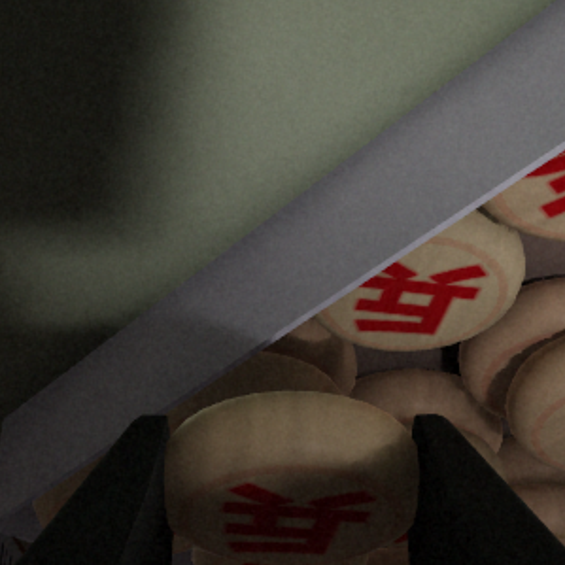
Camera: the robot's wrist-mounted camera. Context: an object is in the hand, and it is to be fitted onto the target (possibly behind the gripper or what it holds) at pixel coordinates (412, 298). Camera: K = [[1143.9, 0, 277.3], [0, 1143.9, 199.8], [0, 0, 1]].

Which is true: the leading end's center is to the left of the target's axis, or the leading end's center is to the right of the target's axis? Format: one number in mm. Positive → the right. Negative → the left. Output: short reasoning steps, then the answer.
Leading end at (290, 446), target at (412, 298)
Gap along the axis ≈ 21.0 mm
Pushed straight on, it lands at (287, 281)
Its miss has a component of 123.1 px to the left
Scale that way ≈ 8.73 px/mm
Offset = 123.1 / 8.73 = 14.1 mm
So: -14.1
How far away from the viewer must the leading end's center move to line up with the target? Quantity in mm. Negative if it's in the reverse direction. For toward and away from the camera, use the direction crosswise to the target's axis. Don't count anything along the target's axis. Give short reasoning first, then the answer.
Leading end at (290, 446), target at (412, 298)
Gap along the axis ≈ 21.0 mm
Pushed straight on, it lands at (287, 281)
Its miss has a component of 23.1 px toward the viewer
Scale that way ≈ 5.23 px/mm
Offset = 23.1 / 5.23 = 4.4 mm
So: 4.4
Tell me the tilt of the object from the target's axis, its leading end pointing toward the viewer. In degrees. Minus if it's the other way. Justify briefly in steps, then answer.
Leading end at (290, 446)
10 mm back along its center line: (291, 540)
If it were straight, that would be at (291, 540)
The difference has a component of 0.2 px away from the viewer
At about 4.61 px/mm, that's 0.2 / 4.61 = 0.0 mm
Its back end leans asin(0.0 / 10) = 0° that way
So: 0
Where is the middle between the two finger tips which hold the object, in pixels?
(290, 462)
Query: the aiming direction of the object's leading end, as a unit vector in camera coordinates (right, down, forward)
[-0.01, -0.75, 0.66]
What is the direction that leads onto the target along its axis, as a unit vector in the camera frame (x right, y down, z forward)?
[0.00, -0.75, 0.66]
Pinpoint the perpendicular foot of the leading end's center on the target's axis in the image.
(428, 461)
